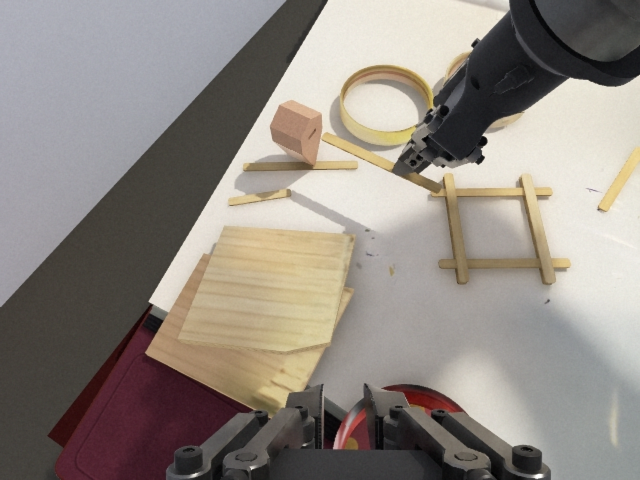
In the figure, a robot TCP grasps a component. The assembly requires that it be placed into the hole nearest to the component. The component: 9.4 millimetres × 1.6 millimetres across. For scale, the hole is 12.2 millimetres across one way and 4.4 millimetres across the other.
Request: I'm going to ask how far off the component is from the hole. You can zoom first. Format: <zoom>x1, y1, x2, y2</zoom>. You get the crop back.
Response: <zoom>260, 80, 360, 180</zoom>
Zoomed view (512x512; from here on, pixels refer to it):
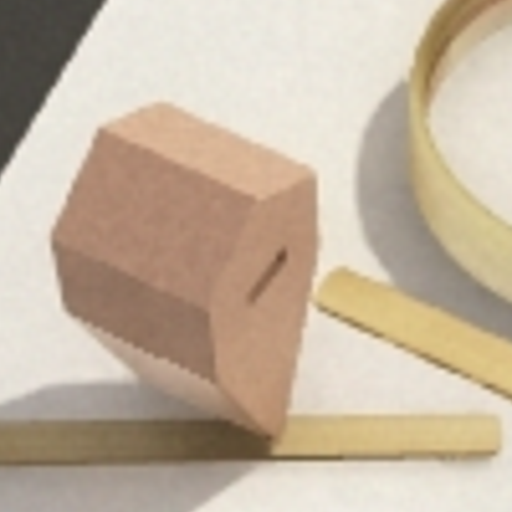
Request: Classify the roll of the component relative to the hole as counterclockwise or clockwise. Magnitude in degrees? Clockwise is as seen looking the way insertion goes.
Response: Can't tell exactly from this view: probably between 23 degrees clockwise and 21 degrees counterclockwise. I'd look again from closer, or from another side.
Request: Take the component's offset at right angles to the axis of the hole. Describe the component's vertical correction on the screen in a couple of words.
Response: Move it down
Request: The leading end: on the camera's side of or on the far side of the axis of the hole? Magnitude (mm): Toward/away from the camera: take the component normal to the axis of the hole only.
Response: Can't tell exactly from this view: somewhere between 7 mm to the camera's side and 3 mm to the far side. I'd look again from closer, or from another side.
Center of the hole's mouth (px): [266, 277]
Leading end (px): [322, 284]
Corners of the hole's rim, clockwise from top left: [284, 245], [285, 262], [249, 310], [247, 294]
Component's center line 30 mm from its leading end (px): [474, 354]
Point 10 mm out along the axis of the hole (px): [315, 300]
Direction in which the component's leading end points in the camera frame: [-0.85, -0.45, 0.27]
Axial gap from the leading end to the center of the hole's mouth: 12 mm
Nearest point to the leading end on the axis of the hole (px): [323, 303]
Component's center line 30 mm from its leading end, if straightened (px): [474, 354]
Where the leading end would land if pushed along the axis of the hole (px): [265, 258]
